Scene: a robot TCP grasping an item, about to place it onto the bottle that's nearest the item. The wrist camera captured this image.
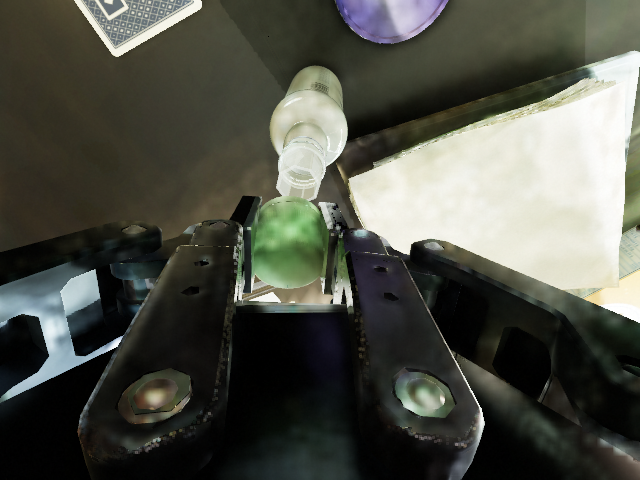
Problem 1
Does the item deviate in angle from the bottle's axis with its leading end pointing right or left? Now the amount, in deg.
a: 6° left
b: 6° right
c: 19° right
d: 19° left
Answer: a

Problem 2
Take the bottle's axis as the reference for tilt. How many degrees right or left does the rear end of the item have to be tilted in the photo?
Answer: 6° left.

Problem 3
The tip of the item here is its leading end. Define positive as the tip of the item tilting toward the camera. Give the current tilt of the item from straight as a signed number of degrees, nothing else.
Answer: 4

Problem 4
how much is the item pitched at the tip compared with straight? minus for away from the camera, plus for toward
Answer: +4°
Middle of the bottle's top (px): (298, 185)
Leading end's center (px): (289, 222)
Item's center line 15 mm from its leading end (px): (288, 250)
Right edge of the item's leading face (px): (321, 226)
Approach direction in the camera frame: [0.04, -0.62, 0.78]
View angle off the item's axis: 40°
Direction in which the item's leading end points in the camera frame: [-0.04, -0.69, 0.72]
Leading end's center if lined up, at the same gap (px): (290, 225)
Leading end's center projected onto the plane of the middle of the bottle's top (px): (297, 182)
